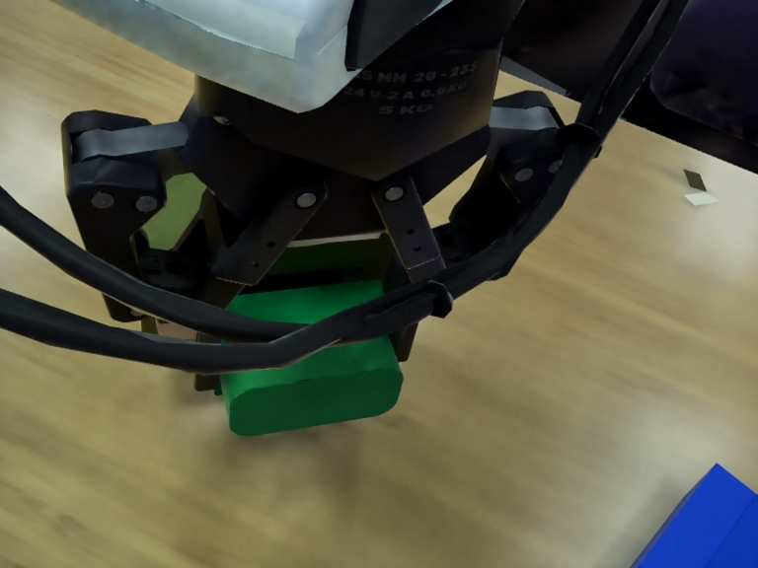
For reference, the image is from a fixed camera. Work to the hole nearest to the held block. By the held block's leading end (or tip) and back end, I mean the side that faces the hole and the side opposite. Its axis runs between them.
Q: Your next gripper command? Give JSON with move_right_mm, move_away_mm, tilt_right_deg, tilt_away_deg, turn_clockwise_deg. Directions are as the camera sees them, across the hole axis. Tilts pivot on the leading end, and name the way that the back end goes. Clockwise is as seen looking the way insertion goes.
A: {"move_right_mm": -5.6, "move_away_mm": -0.1, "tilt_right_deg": -2, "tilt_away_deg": 4, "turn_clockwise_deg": 1}
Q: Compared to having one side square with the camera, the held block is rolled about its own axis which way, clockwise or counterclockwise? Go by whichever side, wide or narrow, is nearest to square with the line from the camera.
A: clockwise
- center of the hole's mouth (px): (273, 302)
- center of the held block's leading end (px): (293, 317)
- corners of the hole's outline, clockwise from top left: (185, 282), (363, 266), (350, 320), (185, 337)
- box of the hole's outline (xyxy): [185, 266, 363, 337]
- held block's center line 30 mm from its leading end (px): (311, 381)
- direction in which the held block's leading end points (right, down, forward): [-0.28, -0.72, 0.64]
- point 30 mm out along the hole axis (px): (289, 368)
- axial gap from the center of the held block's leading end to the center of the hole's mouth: 8.7 mm
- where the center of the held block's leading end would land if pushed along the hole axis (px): (288, 299)
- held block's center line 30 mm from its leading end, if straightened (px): (310, 385)
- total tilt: 4°
